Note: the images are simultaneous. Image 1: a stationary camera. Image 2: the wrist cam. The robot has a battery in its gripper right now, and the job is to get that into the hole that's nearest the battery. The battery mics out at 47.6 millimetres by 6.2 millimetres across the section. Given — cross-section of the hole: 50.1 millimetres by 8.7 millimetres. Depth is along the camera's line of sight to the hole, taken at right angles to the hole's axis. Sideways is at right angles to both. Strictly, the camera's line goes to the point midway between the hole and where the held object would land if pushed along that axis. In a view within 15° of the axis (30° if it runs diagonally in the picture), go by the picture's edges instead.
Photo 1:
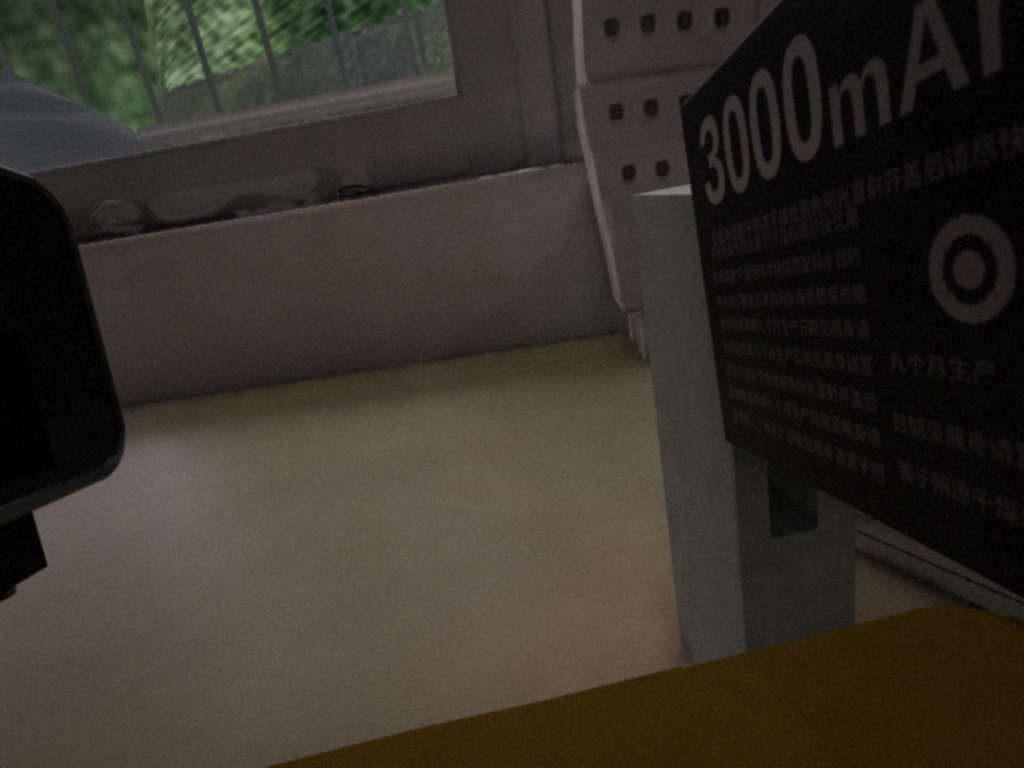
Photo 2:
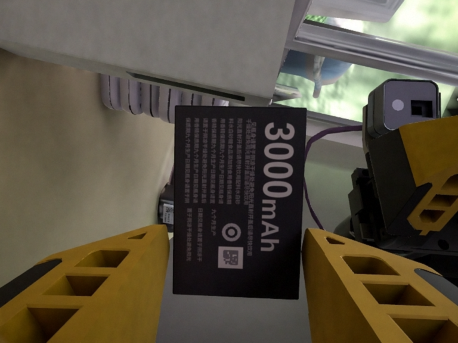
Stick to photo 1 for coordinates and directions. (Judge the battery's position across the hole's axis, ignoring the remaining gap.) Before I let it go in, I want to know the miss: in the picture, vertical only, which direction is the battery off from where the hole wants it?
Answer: Up
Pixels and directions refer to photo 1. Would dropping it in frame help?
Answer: Yes
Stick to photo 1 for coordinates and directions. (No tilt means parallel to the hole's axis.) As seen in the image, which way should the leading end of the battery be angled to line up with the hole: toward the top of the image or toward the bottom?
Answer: top
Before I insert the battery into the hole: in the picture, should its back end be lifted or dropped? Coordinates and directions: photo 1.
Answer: Dropped
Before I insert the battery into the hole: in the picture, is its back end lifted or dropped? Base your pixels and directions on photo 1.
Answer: Lifted
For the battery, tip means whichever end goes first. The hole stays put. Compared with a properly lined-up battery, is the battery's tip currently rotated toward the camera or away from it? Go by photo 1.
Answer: The tip is rotated 7° away from the camera.
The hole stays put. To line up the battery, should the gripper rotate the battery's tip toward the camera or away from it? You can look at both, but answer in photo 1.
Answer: Rotate the tip 7° toward the camera.
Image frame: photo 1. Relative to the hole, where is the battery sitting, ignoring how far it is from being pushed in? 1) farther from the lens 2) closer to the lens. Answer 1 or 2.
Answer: 2
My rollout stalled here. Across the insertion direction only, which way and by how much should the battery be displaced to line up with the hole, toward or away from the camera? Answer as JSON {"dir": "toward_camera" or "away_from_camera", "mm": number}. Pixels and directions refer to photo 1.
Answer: {"dir": "away_from_camera", "mm": 24.4}
